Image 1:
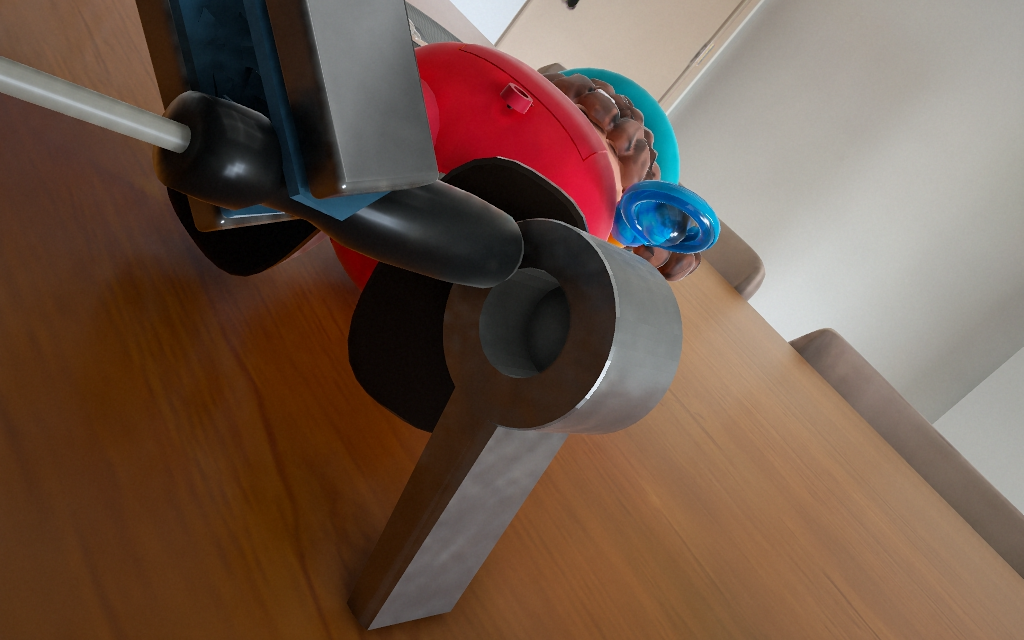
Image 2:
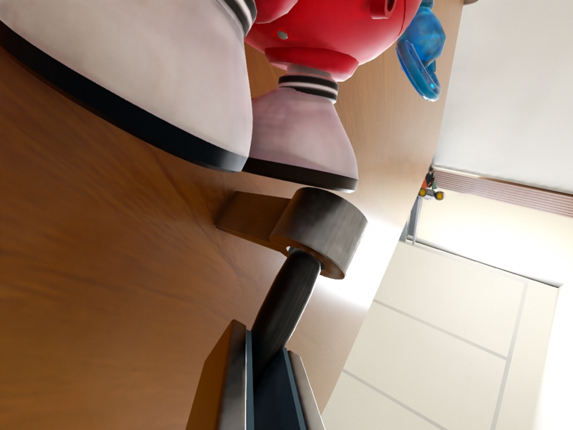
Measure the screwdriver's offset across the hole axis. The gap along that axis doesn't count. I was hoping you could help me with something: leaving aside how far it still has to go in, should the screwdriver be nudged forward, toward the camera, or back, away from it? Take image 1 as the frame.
forward
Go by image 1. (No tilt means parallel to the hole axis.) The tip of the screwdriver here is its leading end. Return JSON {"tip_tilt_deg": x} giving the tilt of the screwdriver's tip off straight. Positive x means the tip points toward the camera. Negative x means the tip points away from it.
{"tip_tilt_deg": -2}
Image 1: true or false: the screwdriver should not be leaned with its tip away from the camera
true
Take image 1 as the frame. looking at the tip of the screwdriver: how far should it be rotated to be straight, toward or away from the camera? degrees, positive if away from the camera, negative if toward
-2°
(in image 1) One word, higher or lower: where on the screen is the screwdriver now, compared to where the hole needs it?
higher
